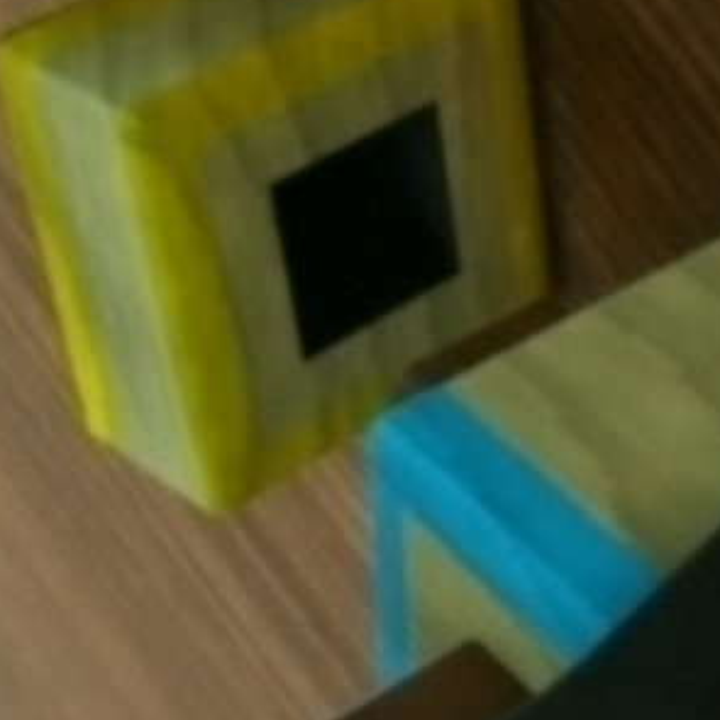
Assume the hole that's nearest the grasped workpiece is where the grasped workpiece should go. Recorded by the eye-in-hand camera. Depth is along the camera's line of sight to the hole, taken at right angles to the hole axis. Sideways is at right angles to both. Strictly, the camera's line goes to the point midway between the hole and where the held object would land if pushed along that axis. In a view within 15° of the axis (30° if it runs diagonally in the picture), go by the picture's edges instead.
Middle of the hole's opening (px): (370, 231)
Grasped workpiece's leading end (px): (465, 396)
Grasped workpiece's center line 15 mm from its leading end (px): (613, 524)
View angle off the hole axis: 45°
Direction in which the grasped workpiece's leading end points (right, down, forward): [-0.68, -0.50, 0.53]
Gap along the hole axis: 10.3 mm
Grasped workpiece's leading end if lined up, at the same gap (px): (472, 285)
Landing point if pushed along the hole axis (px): (365, 338)
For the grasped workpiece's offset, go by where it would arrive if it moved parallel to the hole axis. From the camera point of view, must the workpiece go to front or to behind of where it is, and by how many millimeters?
To front, 4.7 mm
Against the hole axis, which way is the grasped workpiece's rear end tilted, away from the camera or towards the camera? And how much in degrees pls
Away, 4°
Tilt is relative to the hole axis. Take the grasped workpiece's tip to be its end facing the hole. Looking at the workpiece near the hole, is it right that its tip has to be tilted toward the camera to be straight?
No
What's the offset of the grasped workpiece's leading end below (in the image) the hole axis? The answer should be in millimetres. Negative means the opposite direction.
6.5
